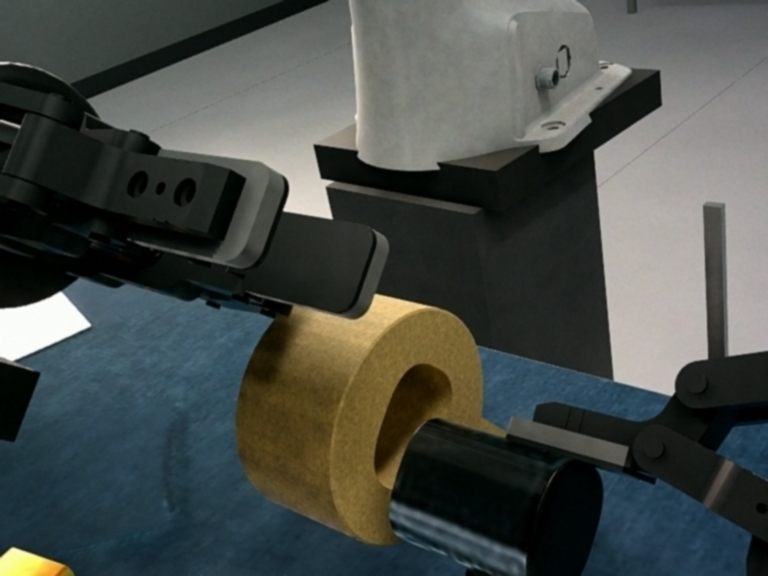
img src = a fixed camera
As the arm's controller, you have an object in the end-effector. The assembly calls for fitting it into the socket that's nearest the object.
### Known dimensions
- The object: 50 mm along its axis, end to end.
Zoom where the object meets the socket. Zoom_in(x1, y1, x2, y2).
zoom_in(260, 236, 600, 576)
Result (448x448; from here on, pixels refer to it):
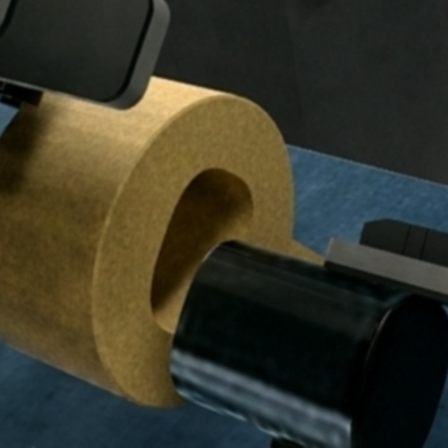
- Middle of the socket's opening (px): (204, 252)
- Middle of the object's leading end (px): (224, 322)
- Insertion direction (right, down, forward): [-0.76, -0.17, 0.63]
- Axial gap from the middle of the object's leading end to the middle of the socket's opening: 10.5 mm
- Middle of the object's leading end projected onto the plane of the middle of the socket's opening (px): (188, 309)
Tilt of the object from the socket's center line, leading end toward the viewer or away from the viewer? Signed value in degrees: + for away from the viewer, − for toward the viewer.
5.9
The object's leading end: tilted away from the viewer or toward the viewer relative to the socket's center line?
Away
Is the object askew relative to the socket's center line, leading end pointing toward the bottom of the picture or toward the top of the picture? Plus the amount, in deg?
Down, 0.6°
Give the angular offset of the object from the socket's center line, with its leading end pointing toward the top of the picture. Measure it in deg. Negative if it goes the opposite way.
-0.6
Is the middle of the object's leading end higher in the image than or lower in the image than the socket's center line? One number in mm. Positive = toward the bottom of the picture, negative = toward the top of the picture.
13.5
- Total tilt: 6.0°
